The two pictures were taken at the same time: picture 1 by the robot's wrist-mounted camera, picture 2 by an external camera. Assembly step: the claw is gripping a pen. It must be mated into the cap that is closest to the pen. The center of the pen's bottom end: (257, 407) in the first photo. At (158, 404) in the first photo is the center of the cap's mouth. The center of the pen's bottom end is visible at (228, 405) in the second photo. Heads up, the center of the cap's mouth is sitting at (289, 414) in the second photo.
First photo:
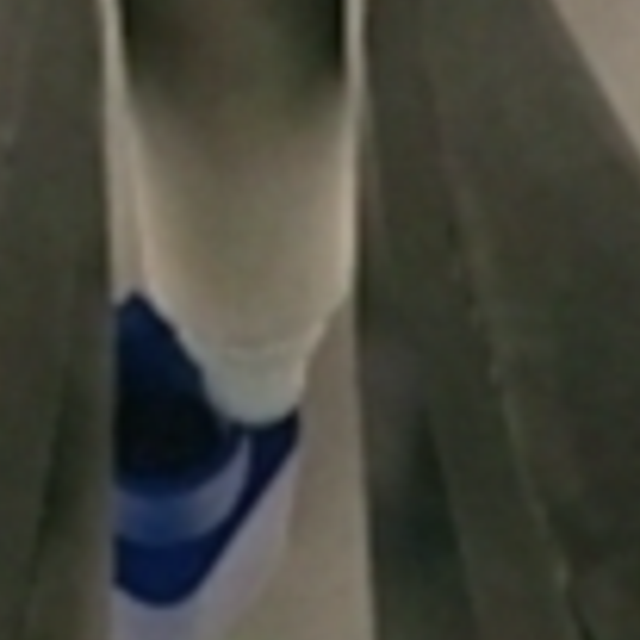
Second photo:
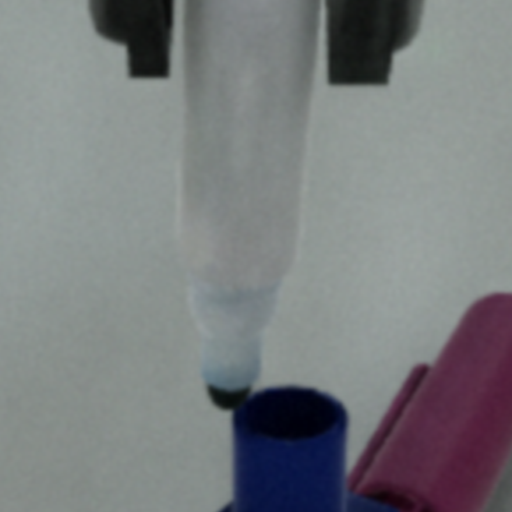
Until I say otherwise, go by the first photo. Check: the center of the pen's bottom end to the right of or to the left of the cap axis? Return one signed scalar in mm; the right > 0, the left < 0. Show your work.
Lower end at (257, 407), cap at (158, 404)
Gap along the axis ≈ 0.7 mm
Pushed straight in, it lands at (256, 411)
Its miss has a component of 98.3 px to the right
Scale that way ≈ 20.66 px/mm
Offset = 98.3 / 20.66 = 4.8 mm
Final answer: 4.8
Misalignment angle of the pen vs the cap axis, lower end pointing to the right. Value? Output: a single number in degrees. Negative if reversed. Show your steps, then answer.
Lower end at (257, 407)
30 mm back along its center line: (238, 100)
If it were straight, that would be at (275, 216)
The difference has a component of 36.2 px to the left
At about 24.25 px/mm, that's 36.2 / 24.25 = 1.5 mm
Its top leans asin(1.5 / 30) = 3° that way, so its lower end points to the right
Final answer: 3
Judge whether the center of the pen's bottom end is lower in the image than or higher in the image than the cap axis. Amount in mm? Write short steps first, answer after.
Lower end at (257, 407), cap at (158, 404)
Gap along the axis ≈ 0.7 mm
Pushed straight in, it lands at (256, 411)
Its miss has a component of 6.3 px toward the bottom of the picture
Scale that way ≈ 20.3 px/mm
Offset = 6.3 / 20.3 = 0.3 mm
Final answer: 0.3 mm lower
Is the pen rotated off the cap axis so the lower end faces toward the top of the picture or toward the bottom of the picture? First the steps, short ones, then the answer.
Lower end at (257, 407)
30 mm back along its center line: (238, 100)
If it were straight, that would be at (275, 216)
The difference has a component of 119.9 px toward the top of the picture
At about 23.13 px/mm, that's 119.9 / 23.13 = 5.2 mm
Its top leans asin(5.2 / 30) = 10° that way, so its lower end points toward the bottom of the picture
Final answer: down
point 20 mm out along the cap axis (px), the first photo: (158, 284)
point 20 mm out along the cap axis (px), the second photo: (291, 187)
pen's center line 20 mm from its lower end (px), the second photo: (240, 204)
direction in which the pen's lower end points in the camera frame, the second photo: [0.09, 0.73, 0.68]
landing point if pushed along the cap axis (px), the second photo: (228, 412)
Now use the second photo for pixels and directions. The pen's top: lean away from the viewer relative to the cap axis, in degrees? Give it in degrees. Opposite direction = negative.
-10
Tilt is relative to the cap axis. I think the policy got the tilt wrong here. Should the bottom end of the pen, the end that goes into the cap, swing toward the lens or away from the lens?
toward
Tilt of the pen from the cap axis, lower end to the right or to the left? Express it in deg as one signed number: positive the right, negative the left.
-3
